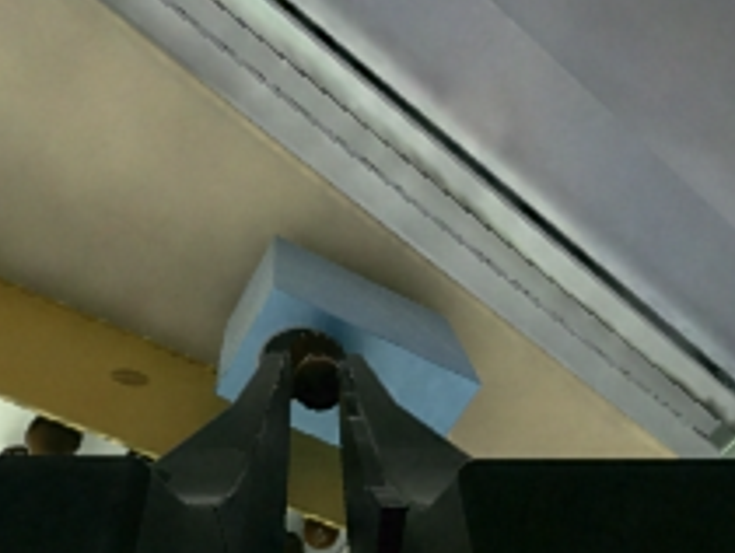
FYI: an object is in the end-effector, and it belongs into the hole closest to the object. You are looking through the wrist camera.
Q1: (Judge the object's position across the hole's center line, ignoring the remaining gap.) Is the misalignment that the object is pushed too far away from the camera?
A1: No

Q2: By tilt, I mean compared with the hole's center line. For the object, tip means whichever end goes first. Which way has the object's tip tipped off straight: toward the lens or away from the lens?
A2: Away from the lens, by 18°.

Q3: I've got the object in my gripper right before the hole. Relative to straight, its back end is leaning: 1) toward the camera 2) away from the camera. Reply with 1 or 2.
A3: 1

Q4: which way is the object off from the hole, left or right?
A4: right
